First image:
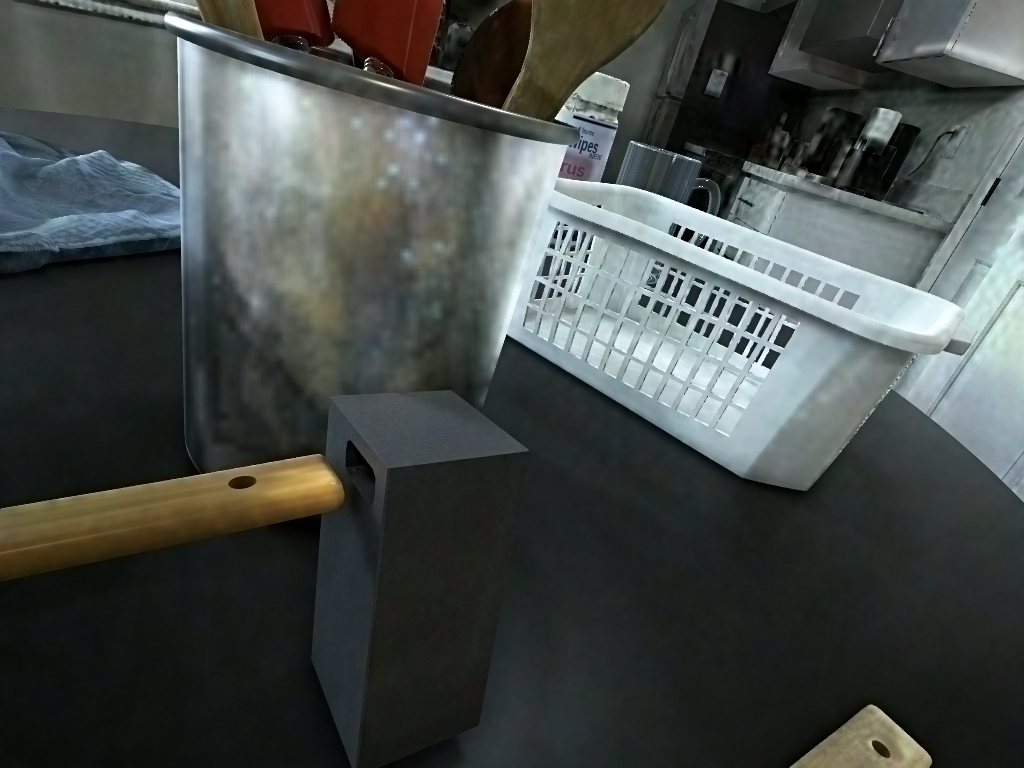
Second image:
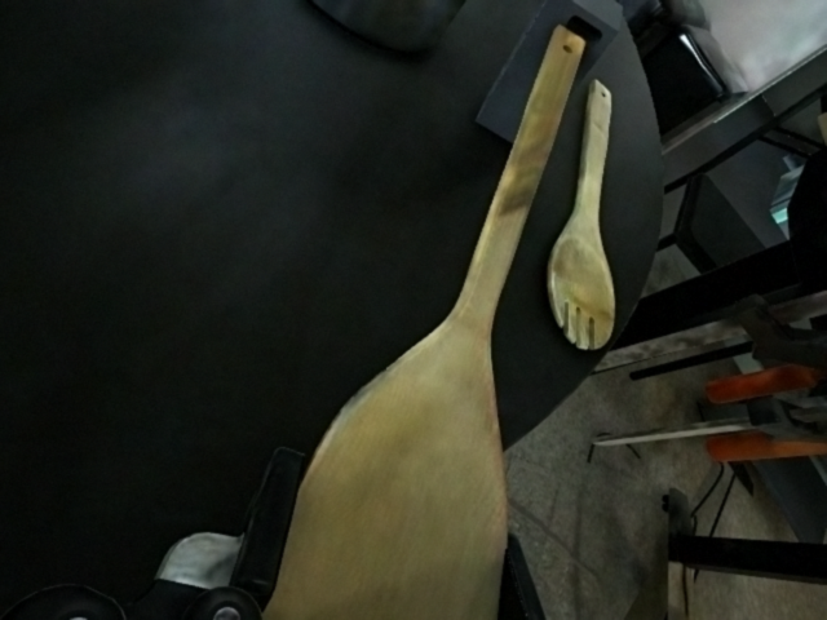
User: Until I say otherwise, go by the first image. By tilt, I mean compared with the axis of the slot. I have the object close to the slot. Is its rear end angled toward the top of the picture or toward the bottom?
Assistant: Bottom
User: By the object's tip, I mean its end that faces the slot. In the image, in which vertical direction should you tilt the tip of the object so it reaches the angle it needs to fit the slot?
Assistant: Down
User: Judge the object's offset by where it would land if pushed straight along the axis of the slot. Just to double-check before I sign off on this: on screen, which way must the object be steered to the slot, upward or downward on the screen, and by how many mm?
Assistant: Upward, 1 mm
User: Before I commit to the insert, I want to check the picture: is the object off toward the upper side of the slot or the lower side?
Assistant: It's off toward the lower side in the picture.
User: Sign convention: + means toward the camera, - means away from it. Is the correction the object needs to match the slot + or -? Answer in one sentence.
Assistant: The correction is +.
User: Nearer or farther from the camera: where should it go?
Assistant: nearer
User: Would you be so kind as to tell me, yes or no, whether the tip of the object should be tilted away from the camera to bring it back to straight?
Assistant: Yes
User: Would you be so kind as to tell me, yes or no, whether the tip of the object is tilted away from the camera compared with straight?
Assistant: No
